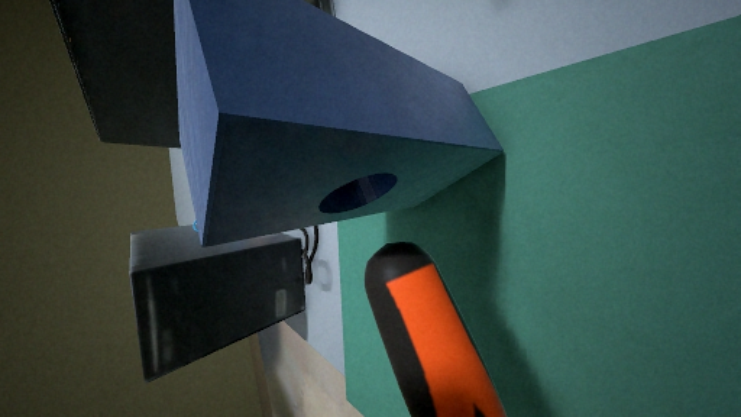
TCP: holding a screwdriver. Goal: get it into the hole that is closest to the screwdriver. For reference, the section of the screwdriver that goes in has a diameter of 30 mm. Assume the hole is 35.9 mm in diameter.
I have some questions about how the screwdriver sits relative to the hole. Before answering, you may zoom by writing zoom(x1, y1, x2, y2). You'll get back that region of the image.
zoom(200, 117, 500, 417)
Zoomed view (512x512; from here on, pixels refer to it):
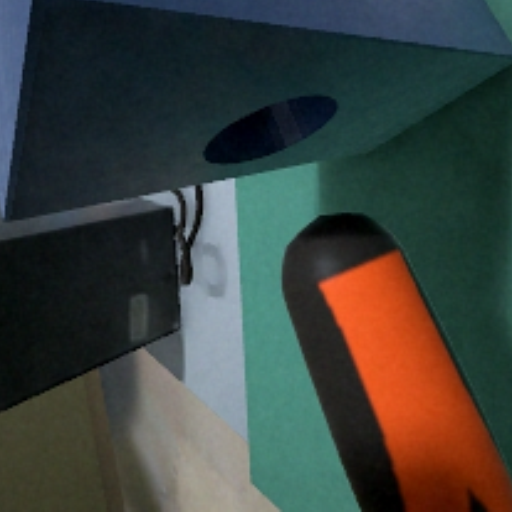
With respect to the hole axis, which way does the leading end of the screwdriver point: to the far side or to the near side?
Far side
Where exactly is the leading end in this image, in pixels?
(318, 215)
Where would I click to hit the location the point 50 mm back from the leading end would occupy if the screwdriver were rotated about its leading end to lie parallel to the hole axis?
(413, 440)
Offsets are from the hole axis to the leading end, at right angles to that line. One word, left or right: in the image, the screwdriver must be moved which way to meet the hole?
left
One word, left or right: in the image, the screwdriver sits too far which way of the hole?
right
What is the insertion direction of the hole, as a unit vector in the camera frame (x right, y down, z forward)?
[-0.38, -0.89, 0.25]
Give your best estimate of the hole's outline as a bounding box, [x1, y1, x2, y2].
[203, 95, 337, 164]
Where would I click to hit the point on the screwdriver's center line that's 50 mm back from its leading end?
(417, 446)
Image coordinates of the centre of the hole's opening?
(272, 133)
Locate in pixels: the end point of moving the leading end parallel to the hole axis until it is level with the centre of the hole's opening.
(282, 129)
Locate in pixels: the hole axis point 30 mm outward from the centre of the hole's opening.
(318, 246)
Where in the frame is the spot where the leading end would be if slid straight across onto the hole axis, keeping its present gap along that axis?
(308, 220)
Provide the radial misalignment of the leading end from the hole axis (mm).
3 mm
